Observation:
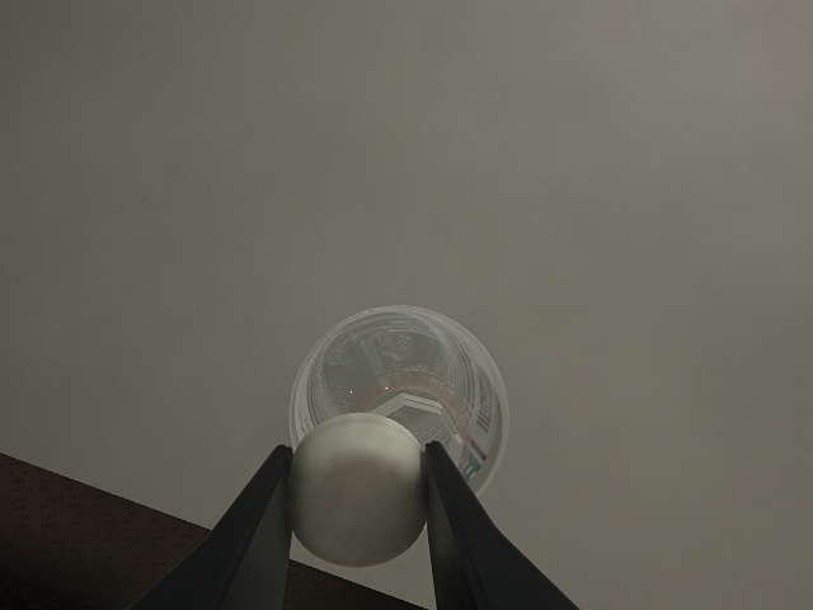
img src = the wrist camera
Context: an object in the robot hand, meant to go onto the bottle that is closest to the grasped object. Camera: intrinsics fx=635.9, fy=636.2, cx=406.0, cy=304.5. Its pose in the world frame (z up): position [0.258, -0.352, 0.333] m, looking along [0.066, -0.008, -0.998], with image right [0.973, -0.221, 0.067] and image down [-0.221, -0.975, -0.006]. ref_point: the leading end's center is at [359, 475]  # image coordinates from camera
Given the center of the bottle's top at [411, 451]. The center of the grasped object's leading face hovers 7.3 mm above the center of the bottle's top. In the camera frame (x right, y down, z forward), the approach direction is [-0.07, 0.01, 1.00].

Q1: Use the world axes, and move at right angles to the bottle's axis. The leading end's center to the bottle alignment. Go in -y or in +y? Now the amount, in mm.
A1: +y, 0.5 mm
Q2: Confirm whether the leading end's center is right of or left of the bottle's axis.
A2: Left
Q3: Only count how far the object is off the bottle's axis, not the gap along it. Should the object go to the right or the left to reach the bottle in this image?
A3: The right
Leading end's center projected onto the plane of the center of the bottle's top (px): [359, 466]
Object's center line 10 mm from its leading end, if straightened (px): [358, 489]
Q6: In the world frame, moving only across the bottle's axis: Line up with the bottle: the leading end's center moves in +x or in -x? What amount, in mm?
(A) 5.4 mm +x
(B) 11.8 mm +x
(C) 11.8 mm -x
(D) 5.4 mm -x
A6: B
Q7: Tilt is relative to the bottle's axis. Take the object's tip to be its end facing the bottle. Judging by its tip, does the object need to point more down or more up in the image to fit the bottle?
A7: down
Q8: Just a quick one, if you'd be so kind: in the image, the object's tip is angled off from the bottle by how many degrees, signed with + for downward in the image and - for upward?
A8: -17°
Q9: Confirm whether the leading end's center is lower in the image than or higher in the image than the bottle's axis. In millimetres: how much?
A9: Lower, 3.1 mm
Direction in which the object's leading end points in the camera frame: [-0.06, -0.28, 0.96]
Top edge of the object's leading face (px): [359, 412]
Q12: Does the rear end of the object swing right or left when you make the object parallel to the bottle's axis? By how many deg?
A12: 0 degrees
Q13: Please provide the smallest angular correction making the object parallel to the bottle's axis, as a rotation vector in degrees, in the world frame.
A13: [-16, 4, 0]
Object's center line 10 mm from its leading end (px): [358, 503]
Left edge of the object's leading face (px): [289, 476]
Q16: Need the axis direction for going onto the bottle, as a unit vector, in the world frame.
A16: [0.00, 0.00, -1.00]
